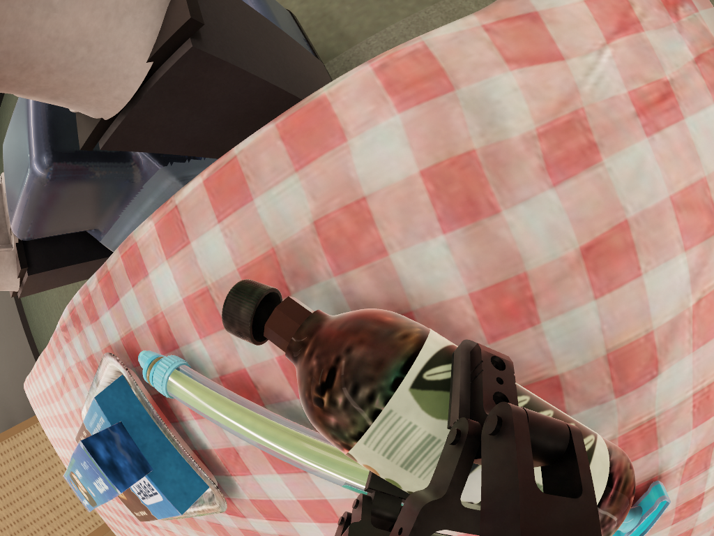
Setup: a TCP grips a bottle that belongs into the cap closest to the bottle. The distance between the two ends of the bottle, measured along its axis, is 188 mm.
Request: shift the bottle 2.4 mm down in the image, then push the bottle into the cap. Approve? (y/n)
No. Tilt the bottle's tail end 15.8 degrees up in the image and 6.3 degrees towards the camera, pivoting on its leading end. Then make that move, and push it straight in.

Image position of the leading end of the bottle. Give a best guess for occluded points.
(279, 316)

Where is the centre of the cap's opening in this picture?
(267, 317)

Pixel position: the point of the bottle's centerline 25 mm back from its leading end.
(322, 347)

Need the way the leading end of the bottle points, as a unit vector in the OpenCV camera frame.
[-0.82, -0.52, 0.22]

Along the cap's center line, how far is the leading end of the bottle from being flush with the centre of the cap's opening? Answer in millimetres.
5.7 mm

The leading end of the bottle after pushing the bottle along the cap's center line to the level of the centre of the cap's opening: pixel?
(269, 312)

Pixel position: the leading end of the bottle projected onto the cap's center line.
(277, 321)
